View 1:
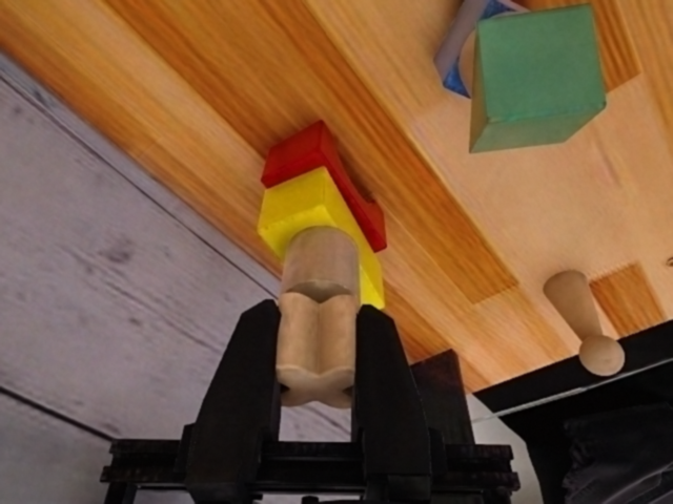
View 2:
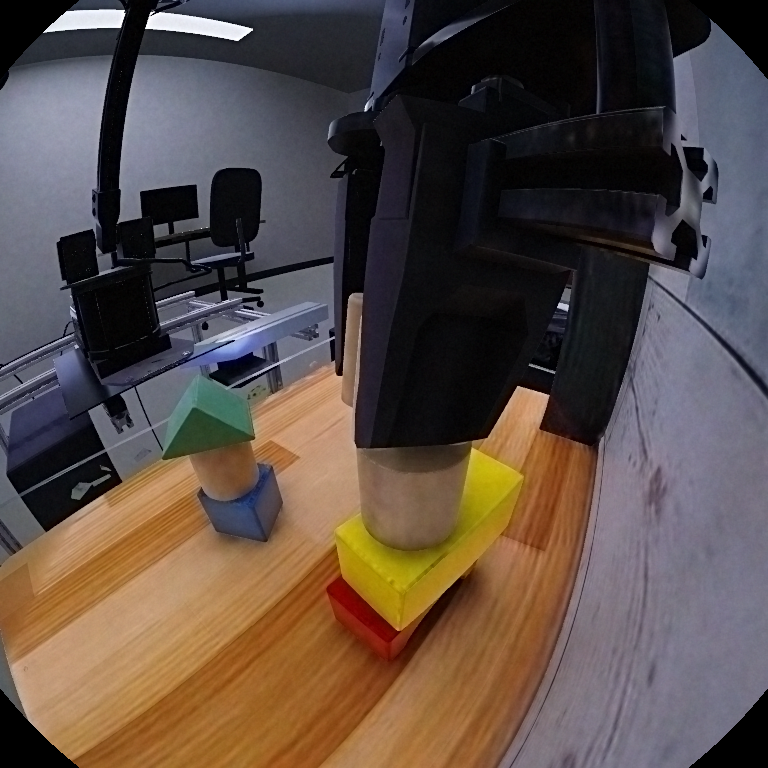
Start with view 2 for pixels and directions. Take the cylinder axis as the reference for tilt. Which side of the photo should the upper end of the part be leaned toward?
The left.
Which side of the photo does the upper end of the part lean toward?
The right.
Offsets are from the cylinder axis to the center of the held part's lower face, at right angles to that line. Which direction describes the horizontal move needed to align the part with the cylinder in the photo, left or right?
Right
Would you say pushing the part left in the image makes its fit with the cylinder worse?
Yes
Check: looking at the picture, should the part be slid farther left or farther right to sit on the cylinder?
Farther right
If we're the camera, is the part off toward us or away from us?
toward us
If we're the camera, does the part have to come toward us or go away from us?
away from us
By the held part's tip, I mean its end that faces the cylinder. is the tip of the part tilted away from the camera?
no
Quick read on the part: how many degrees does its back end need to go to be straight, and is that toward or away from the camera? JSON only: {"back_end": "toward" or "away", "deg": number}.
{"back_end": "toward", "deg": 3}
